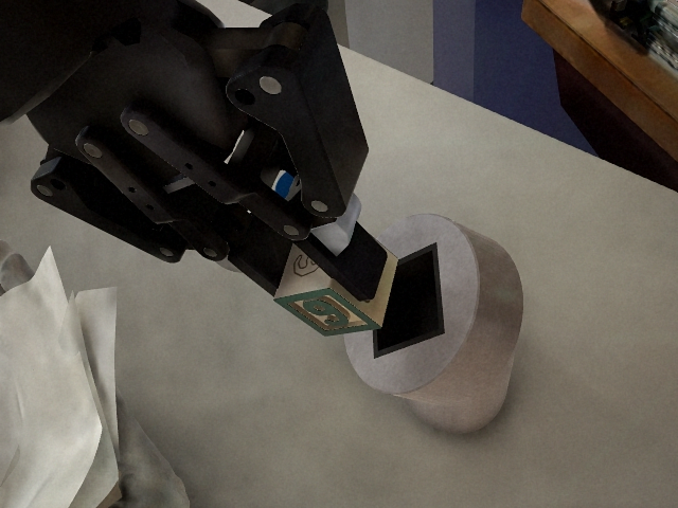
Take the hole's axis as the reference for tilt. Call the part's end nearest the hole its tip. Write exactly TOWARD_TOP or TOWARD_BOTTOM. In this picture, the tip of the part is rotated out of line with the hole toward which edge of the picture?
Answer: TOWARD_BOTTOM
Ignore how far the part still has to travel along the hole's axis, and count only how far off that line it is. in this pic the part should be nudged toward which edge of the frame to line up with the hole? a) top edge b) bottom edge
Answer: a
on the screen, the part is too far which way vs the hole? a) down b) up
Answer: a
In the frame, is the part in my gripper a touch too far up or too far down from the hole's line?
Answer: down
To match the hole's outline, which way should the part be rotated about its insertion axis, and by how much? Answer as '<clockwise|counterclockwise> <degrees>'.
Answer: counterclockwise 8
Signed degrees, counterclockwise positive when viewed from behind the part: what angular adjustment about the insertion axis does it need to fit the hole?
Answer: +8
